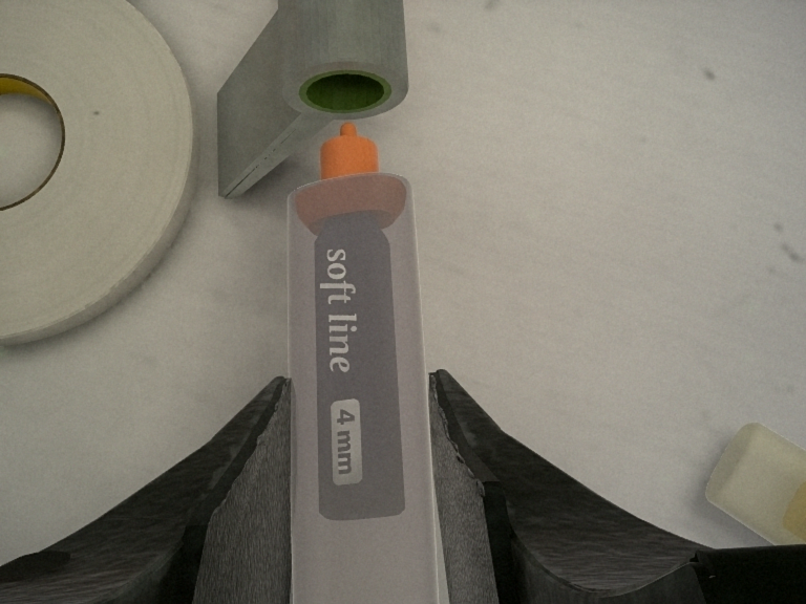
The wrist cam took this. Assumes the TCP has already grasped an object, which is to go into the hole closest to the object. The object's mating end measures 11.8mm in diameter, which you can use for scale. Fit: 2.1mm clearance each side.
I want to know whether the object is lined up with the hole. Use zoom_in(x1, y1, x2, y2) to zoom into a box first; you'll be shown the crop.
zoom_in(230, 20, 540, 330)
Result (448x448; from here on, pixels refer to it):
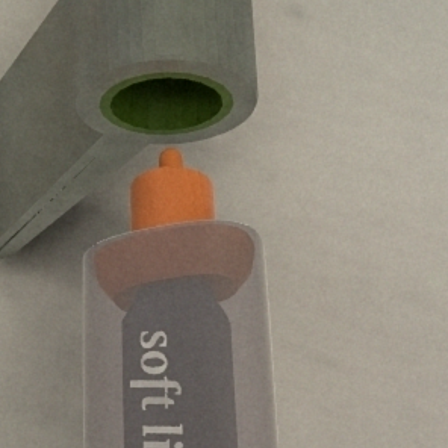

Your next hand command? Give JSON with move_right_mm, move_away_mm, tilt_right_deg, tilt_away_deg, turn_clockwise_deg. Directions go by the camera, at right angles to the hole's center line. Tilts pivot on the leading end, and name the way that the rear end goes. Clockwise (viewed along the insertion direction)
{"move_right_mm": -0.2, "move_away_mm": -0.4, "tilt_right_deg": 1, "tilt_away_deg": 11, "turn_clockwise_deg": 0}
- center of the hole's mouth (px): (166, 105)
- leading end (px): (170, 150)
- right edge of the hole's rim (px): (223, 103)
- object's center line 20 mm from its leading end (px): (175, 272)
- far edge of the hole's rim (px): (167, 130)
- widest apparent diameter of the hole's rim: 112 px
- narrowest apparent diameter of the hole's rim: 52 px
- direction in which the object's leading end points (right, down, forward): [-0.06, -0.92, 0.39]
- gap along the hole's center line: 0.0068 m
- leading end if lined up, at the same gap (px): (168, 149)
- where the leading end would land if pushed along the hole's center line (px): (168, 106)
